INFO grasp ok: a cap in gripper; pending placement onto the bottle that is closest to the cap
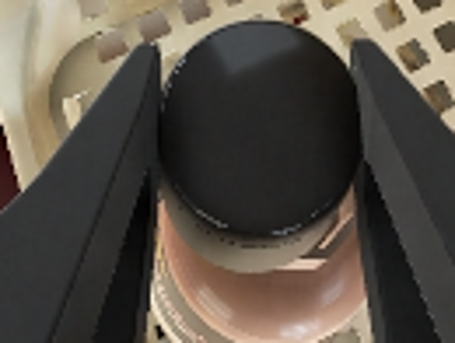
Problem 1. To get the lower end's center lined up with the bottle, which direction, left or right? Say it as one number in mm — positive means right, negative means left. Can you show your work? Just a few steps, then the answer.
Lower end at [252, 163], bottle at [298, 180]
Gap along the axis ≈ 8.6 mm
Pushed straight on, it lands at [247, 175]
Its miss has a component of 51.1 px left
Scale that way ≈ 6.57 px/mm
Offset = 51.1 / 6.57 = 7.8 mm
Answer: 7.8
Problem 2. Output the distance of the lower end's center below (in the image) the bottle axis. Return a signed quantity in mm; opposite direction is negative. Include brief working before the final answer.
Lower end at [252, 163], bottle at [298, 180]
Gap along the axis ≈ 8.6 mm
Pushed straight on, it lands at [247, 175]
Its miss has a component of 4.2 px up in the image
Scale that way ≈ 7.34 px/mm
Offset = 4.2 / 7.34 = 0.6 mm
Answer: -0.6
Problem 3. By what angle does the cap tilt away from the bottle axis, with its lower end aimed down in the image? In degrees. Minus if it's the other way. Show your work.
Lower end at [252, 163]
10 mm back along its center line: [252, 142]
If it were straight, that would be at [258, 148]
The difference has a component of 5.9 px up in the image
At about 8.19 px/mm, that's 5.9 / 8.19 = 0.7 mm
Its back end leans asin(0.7 / 10) = 4° that way, so its lower end points down in the image
Answer: 4
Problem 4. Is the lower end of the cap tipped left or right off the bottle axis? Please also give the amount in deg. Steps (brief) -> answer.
Lower end at [252, 163]
10 mm back along its center line: [252, 142]
If it were straight, that would be at [258, 148]
The difference has a component of 5.2 px left
At about 7.52 px/mm, that's 5.2 / 7.52 = 0.7 mm
Its back end leans asin(0.7 / 10) = 4° that way, so its lower end points right
Answer: Right, 4°
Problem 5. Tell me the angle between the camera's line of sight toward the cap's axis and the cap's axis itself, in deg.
15°
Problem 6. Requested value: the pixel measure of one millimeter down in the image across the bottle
7.3
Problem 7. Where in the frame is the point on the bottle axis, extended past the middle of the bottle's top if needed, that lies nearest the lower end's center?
[306, 169]
